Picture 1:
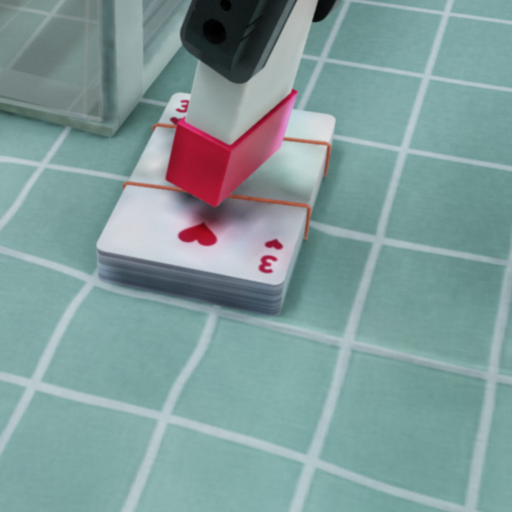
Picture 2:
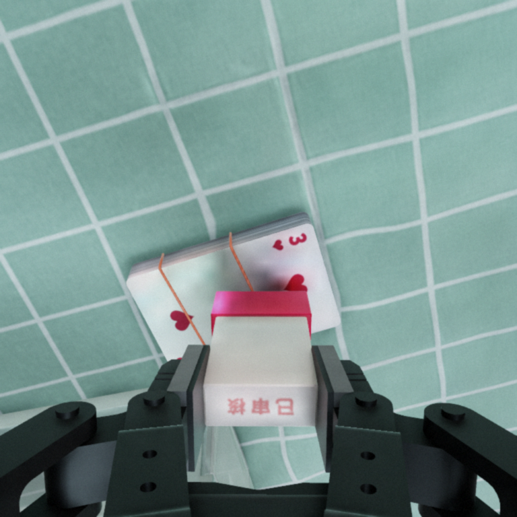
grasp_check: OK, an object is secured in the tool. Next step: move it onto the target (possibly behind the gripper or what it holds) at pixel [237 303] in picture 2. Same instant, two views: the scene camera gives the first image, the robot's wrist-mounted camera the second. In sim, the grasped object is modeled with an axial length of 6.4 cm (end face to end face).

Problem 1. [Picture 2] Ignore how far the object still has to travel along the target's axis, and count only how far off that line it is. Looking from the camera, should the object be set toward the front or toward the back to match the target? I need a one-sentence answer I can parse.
It should be set toward the back.
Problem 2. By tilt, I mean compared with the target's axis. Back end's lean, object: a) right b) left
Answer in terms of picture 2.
b
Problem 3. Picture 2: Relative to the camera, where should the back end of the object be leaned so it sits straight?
Away from the camera
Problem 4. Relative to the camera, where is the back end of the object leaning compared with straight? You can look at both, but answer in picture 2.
Toward the camera
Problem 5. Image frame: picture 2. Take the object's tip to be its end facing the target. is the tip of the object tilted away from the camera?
yes
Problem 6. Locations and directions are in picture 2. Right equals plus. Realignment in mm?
-10 mm
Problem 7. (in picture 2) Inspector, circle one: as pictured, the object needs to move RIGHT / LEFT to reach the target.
Left
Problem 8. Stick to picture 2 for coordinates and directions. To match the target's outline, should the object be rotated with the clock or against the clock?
against
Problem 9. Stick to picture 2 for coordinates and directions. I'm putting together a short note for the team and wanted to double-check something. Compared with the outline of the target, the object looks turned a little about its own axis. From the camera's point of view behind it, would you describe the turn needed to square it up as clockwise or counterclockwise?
Counterclockwise
